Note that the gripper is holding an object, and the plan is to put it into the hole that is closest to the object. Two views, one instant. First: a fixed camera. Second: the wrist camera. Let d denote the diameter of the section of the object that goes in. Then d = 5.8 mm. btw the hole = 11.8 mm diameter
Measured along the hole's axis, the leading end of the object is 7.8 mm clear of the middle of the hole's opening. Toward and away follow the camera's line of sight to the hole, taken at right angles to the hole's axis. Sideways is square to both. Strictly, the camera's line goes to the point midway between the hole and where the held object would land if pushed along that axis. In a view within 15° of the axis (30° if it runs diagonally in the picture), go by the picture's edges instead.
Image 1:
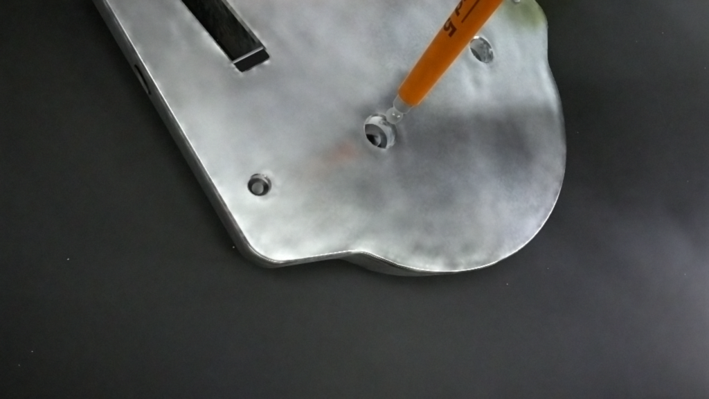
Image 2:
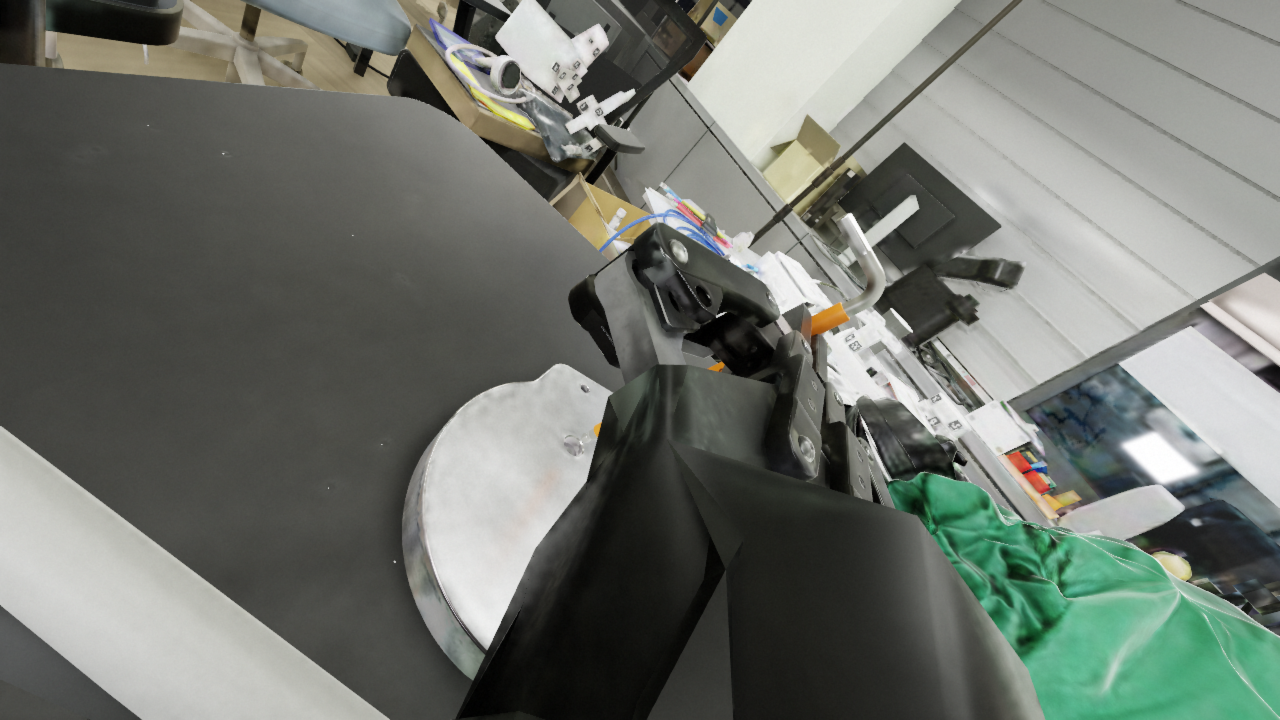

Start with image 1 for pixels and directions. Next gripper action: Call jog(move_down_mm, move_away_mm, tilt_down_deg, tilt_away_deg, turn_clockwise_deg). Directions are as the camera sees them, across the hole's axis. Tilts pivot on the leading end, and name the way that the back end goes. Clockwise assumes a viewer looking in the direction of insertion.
jog(0.6, -0.4, 8, -9, 0)
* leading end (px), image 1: x=391, y=119
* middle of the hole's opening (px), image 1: x=380, y=131
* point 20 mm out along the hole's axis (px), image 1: x=411, y=103
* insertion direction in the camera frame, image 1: [-0.39, 0.24, 0.89]
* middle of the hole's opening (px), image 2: x=574, y=445
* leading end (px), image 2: x=583, y=439
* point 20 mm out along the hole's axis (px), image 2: x=596, y=426
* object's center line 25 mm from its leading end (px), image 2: x=618, y=422
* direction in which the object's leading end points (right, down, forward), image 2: [-0.75, 0.43, 0.50]
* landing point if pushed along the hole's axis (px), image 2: x=575, y=446
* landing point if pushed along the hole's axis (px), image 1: x=380, y=129
